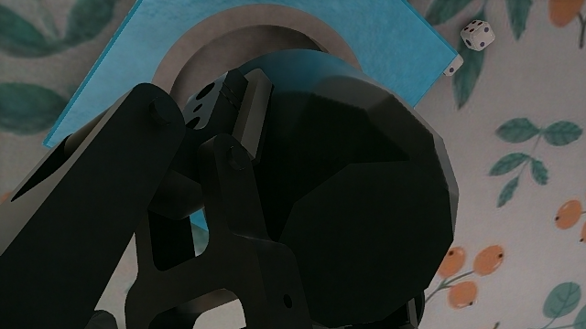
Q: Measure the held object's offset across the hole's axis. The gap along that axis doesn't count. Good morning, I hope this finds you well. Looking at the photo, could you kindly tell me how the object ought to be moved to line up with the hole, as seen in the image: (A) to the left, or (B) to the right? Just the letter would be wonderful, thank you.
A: A
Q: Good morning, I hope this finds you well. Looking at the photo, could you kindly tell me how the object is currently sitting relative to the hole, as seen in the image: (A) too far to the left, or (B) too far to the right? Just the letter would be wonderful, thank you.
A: B
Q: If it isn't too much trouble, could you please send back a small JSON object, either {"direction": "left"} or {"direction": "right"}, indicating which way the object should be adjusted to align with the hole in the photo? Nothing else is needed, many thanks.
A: {"direction": "left"}
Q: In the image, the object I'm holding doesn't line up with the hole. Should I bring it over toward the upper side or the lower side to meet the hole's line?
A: upper
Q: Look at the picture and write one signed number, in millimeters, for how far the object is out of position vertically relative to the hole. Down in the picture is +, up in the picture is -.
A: +5.0 mm
